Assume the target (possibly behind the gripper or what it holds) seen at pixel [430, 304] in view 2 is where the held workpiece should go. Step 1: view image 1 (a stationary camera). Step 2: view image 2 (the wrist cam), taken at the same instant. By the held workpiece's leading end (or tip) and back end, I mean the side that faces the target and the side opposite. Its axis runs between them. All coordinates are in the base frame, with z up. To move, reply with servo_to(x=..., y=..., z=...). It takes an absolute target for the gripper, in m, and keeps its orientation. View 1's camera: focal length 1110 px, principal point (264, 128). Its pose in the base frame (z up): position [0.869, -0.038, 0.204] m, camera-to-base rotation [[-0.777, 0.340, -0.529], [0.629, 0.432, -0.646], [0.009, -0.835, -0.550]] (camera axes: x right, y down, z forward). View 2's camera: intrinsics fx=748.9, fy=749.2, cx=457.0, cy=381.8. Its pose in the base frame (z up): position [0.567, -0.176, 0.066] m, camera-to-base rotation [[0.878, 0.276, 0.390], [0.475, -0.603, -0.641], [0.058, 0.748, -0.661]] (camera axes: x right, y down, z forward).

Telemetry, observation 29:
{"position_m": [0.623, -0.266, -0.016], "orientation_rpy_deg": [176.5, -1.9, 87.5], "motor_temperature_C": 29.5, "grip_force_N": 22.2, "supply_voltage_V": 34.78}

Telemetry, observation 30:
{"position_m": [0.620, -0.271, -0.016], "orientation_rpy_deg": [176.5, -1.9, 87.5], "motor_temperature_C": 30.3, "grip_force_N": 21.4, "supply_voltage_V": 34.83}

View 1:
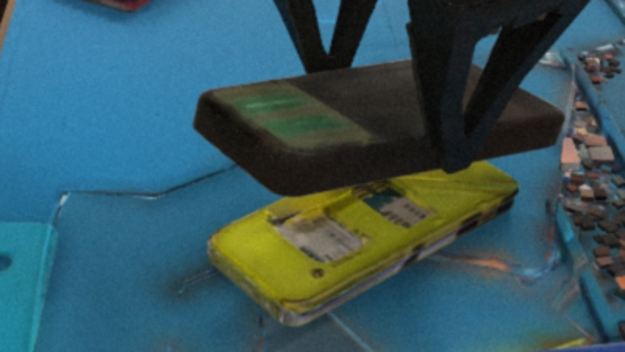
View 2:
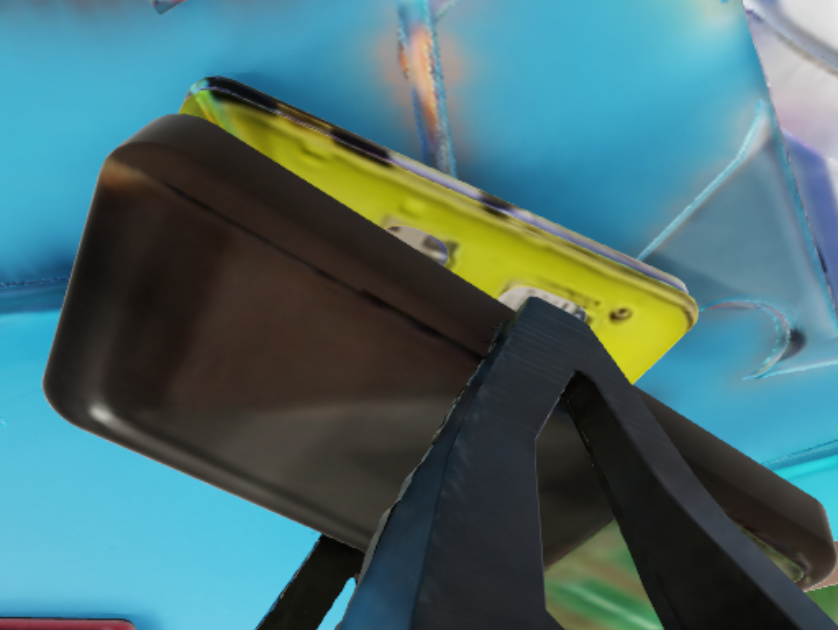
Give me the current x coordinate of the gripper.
0.620
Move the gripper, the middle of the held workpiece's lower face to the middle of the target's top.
servo_to(x=0.618, y=-0.273, z=-0.053)
